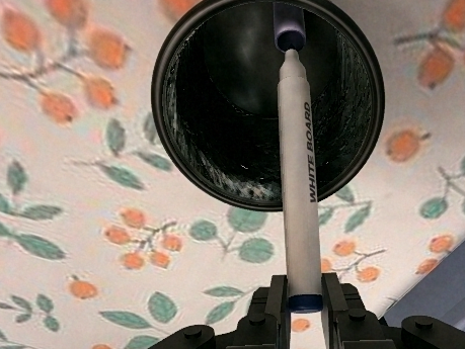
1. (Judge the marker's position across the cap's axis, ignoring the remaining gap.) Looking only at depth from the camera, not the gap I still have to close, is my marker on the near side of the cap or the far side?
It's on the near side.

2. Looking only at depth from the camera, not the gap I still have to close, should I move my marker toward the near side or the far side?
Toward the far side.

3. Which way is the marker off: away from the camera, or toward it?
toward
